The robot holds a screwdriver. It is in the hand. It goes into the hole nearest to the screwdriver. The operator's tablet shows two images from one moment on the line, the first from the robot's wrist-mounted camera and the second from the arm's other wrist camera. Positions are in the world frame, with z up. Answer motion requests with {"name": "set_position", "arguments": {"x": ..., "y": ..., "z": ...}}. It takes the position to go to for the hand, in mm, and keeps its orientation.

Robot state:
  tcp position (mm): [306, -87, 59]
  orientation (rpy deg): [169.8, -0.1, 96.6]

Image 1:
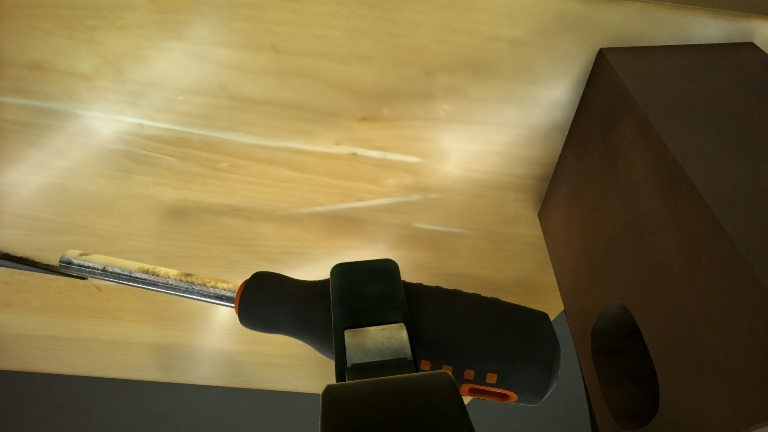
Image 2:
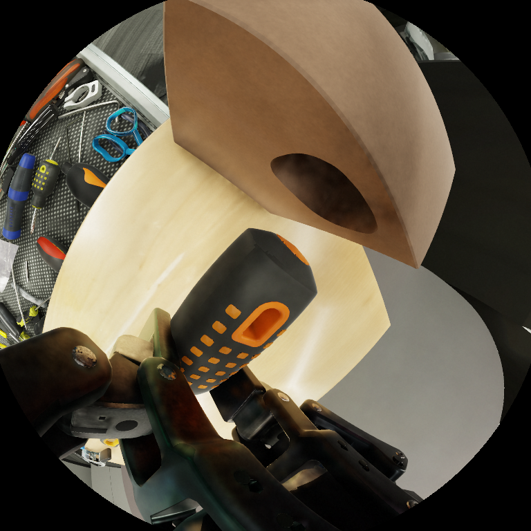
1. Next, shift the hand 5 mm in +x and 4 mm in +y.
{"name": "set_position", "arguments": {"x": 311, "y": -83, "z": 59}}
